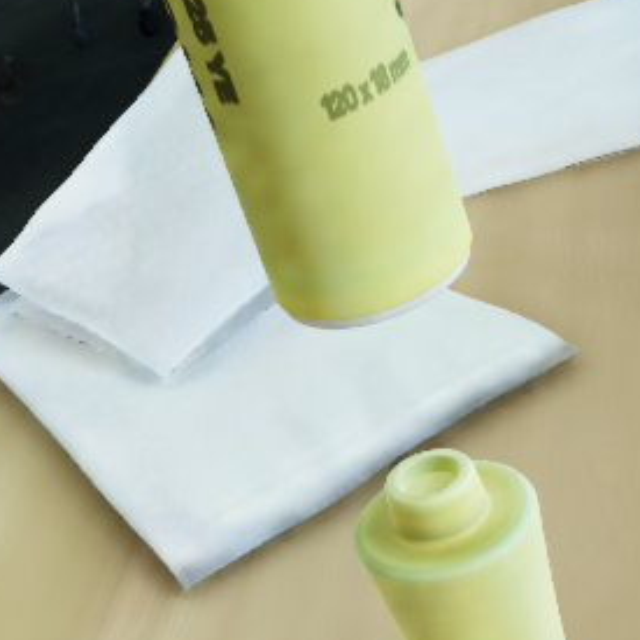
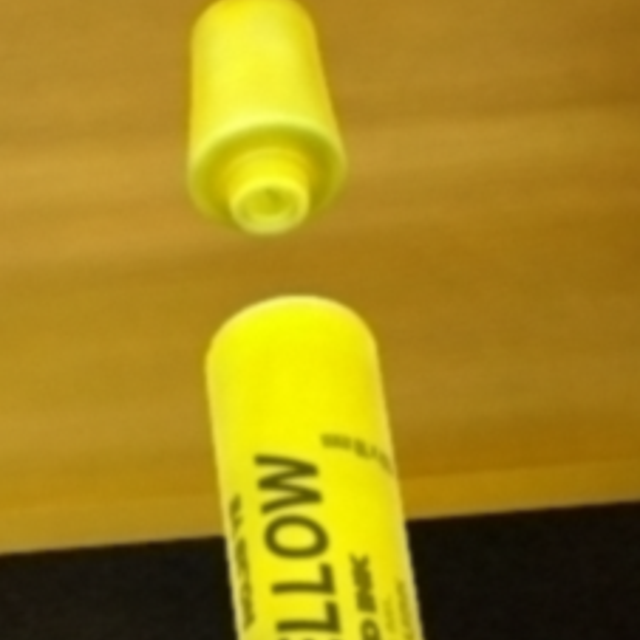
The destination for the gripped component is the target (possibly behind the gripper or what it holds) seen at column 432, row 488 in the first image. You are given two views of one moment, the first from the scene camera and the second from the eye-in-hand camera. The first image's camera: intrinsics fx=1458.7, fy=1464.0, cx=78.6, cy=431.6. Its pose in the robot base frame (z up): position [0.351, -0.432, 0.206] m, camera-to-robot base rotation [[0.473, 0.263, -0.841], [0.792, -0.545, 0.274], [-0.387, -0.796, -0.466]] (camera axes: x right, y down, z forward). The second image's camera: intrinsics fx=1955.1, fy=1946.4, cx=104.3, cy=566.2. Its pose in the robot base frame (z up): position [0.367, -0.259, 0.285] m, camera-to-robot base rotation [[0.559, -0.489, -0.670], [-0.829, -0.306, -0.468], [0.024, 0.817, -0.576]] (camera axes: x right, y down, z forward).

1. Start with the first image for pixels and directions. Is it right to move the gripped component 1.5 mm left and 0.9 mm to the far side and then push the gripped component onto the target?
Yes. It's already straight, so go ahead.
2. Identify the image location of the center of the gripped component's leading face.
[375, 276]
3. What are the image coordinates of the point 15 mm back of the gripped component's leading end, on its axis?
[325, 130]
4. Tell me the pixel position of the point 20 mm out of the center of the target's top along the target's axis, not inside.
[373, 321]
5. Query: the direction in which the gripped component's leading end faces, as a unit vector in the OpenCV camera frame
[0.39, 0.78, 0.49]
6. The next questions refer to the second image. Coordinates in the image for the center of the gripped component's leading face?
[288, 350]
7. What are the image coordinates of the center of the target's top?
[269, 199]
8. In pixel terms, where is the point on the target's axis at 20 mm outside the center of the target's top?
[282, 327]
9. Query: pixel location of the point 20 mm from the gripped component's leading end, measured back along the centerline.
[310, 496]
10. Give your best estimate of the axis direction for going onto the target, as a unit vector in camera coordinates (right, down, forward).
[-0.02, -0.82, 0.58]
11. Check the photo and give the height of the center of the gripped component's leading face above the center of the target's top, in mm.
24.8 mm
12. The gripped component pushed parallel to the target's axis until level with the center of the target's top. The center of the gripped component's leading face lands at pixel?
[272, 188]
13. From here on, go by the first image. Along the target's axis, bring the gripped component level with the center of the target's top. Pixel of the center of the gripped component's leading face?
[448, 489]
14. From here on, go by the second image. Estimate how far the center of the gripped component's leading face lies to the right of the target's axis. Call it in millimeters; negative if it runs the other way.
+0.5
